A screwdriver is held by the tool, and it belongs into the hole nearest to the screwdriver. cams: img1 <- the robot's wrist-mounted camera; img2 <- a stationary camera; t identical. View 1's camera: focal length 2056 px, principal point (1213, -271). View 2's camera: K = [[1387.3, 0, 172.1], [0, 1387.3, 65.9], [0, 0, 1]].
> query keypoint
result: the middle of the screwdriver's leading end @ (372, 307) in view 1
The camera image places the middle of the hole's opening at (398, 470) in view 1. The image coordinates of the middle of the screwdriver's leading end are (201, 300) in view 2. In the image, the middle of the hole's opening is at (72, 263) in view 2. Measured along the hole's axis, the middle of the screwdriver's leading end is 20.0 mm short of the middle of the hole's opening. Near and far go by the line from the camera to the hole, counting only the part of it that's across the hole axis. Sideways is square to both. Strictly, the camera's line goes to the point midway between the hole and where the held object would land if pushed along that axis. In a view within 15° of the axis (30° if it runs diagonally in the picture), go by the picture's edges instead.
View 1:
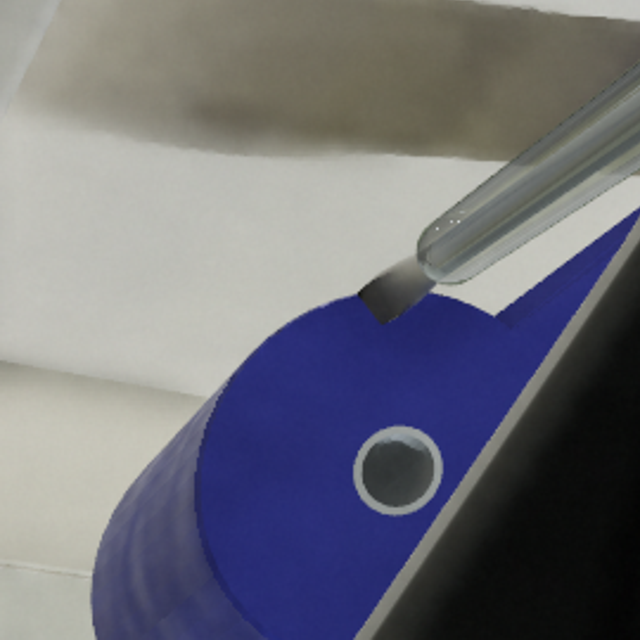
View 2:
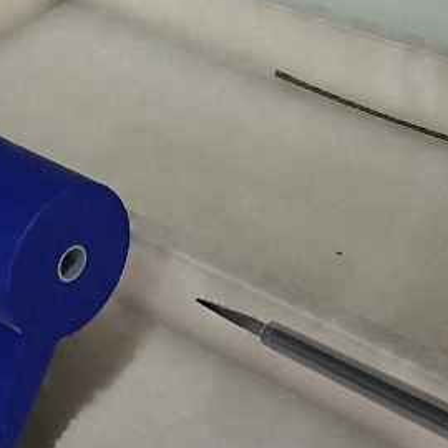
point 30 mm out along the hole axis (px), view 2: (208, 335)
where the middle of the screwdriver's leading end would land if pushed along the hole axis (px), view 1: (288, 390)
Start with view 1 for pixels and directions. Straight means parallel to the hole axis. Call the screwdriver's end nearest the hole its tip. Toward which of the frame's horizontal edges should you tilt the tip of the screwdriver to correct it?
Toward the bottom edge
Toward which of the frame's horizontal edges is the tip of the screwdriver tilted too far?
Toward the top edge
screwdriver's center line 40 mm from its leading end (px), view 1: (617, 132)
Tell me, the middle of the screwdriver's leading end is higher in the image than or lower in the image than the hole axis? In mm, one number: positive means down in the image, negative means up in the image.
-4
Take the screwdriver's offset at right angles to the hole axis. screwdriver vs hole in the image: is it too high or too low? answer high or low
high
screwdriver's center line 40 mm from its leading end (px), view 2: (402, 399)
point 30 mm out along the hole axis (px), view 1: (545, 351)
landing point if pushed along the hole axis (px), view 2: (113, 255)
